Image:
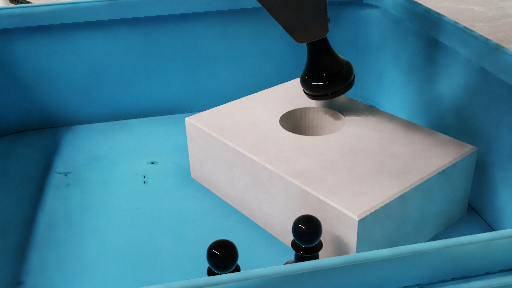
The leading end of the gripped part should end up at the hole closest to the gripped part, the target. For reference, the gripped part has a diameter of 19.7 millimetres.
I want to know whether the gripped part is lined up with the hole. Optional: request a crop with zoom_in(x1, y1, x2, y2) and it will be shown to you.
zoom_in(250, 10, 410, 170)
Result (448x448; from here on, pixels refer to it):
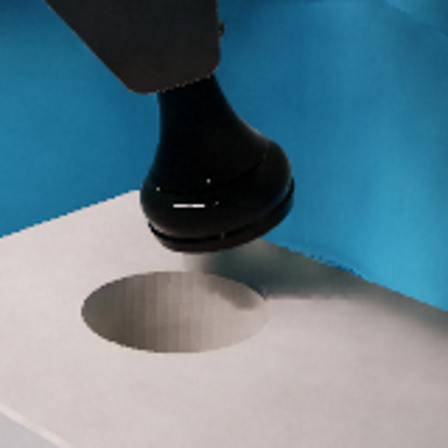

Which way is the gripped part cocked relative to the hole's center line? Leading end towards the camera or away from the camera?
Away

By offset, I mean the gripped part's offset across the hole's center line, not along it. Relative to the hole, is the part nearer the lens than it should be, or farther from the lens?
Farther

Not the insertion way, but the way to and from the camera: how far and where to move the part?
12 mm closer to the camera

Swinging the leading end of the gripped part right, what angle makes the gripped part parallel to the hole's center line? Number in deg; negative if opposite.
-16

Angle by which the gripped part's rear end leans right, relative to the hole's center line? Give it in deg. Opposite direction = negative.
-16

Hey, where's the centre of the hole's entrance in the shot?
[174, 310]

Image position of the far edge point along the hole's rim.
[176, 271]

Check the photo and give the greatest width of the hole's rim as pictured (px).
188

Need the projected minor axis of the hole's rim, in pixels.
83

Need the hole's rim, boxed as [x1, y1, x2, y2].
[80, 271, 268, 353]

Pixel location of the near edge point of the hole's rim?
[172, 353]

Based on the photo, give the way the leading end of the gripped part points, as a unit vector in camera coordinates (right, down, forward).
[0.32, 0.79, 0.52]

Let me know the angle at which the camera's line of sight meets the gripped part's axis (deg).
62

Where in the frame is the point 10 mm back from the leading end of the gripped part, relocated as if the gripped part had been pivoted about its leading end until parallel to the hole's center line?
[226, 142]

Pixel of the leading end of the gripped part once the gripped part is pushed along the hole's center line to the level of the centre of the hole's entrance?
[222, 271]
